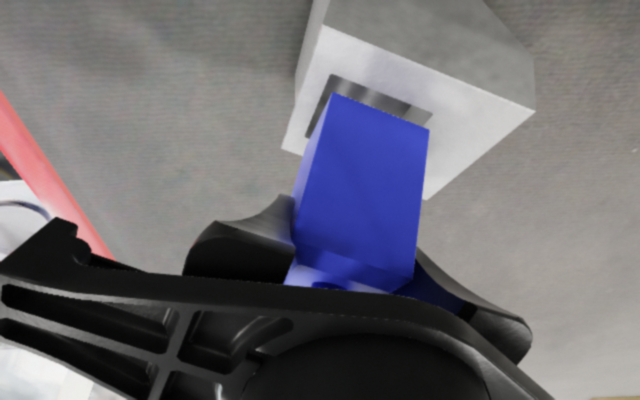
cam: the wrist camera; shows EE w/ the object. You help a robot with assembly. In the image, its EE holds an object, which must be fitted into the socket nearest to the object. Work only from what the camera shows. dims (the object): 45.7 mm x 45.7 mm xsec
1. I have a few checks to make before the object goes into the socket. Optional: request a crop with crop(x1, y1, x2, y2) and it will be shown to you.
crop(200, 0, 530, 330)
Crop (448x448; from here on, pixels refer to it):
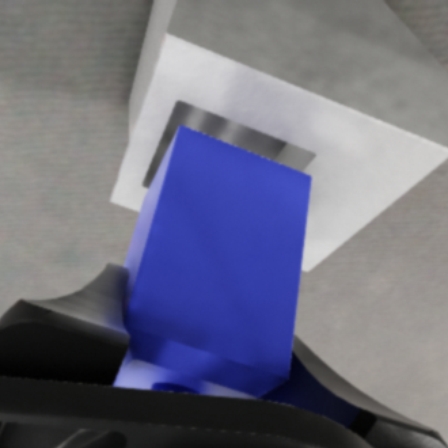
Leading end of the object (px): (221, 185)
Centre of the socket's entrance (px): (221, 171)
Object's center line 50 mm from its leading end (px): (193, 313)
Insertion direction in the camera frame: [0.22, -0.85, 0.47]
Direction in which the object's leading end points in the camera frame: [0.22, -0.86, 0.46]
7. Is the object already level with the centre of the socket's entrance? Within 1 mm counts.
No
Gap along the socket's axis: 3.5 mm
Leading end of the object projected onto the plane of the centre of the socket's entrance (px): (223, 178)
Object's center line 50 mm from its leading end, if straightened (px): (193, 312)
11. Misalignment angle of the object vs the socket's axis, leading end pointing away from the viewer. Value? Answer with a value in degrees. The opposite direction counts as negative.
-1
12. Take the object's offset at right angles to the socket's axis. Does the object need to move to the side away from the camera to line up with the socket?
No
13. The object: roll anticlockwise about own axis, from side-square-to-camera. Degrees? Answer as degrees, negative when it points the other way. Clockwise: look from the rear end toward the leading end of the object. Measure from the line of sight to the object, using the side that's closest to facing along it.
-15
